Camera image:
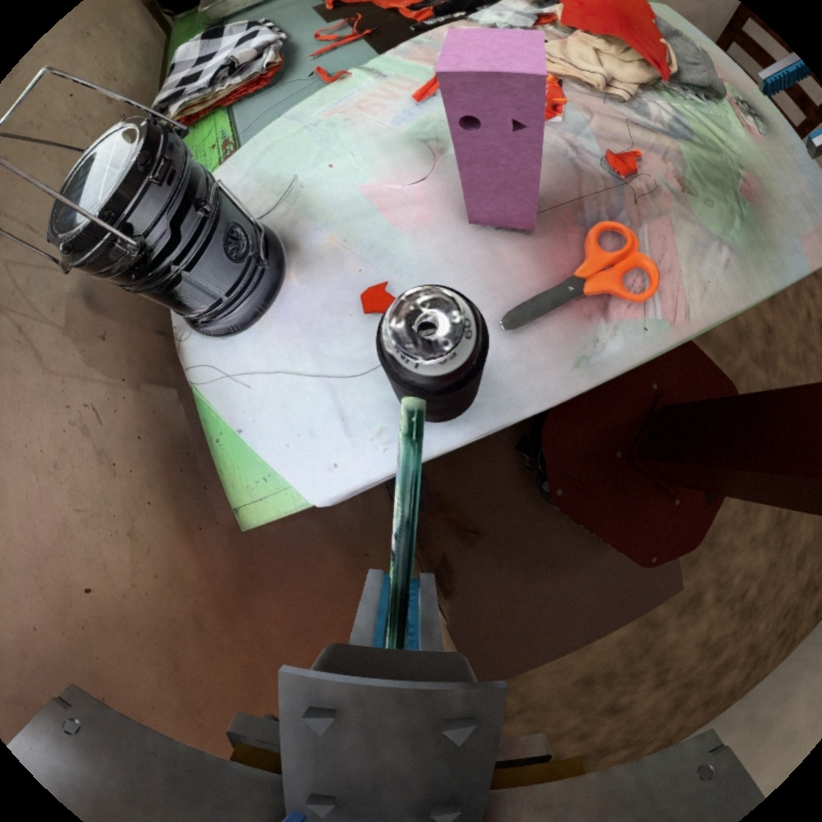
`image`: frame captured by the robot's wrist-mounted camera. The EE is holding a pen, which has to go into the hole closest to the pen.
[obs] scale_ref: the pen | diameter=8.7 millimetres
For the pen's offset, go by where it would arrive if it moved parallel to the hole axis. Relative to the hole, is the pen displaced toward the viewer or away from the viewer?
Away from the viewer
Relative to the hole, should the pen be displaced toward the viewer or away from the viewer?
Toward the viewer
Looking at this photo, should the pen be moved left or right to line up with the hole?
It should be moved right.
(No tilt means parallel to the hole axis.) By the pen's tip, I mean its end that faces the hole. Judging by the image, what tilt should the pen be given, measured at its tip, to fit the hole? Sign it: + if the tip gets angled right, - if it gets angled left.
7°
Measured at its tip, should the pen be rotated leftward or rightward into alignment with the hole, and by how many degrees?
Rightward, 7°
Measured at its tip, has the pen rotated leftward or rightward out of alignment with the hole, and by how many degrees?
Leftward, 7°
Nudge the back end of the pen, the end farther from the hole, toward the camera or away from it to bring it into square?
Toward the camera
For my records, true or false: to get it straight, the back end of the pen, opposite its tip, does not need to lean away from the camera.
True
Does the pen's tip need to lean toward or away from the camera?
It needs to lean away from the camera.
